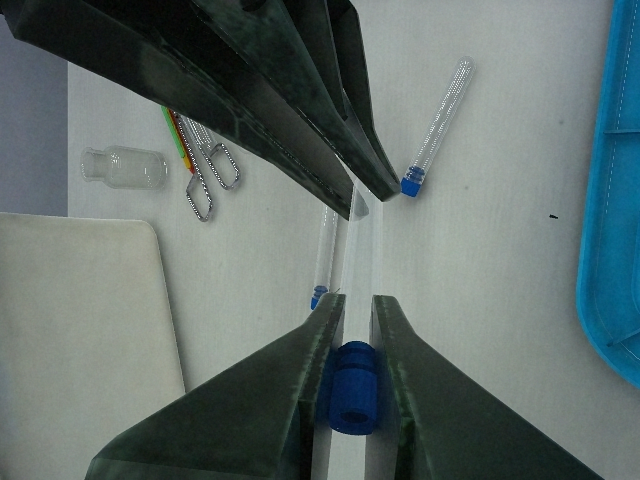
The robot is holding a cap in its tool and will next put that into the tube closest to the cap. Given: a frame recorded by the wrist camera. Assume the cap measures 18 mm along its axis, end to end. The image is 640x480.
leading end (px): (357, 350)
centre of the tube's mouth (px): (359, 321)
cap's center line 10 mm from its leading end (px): (355, 388)
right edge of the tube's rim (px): (378, 322)
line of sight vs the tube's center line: 47 degrees
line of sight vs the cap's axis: 55 degrees
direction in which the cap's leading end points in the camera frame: [0.11, -0.65, 0.75]
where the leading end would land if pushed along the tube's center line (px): (359, 320)
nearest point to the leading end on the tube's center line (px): (356, 351)
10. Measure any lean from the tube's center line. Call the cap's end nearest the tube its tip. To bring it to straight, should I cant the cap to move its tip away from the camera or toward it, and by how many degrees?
Tip away from the camera, 5°
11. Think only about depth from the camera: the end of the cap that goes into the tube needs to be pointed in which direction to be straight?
Away from the camera
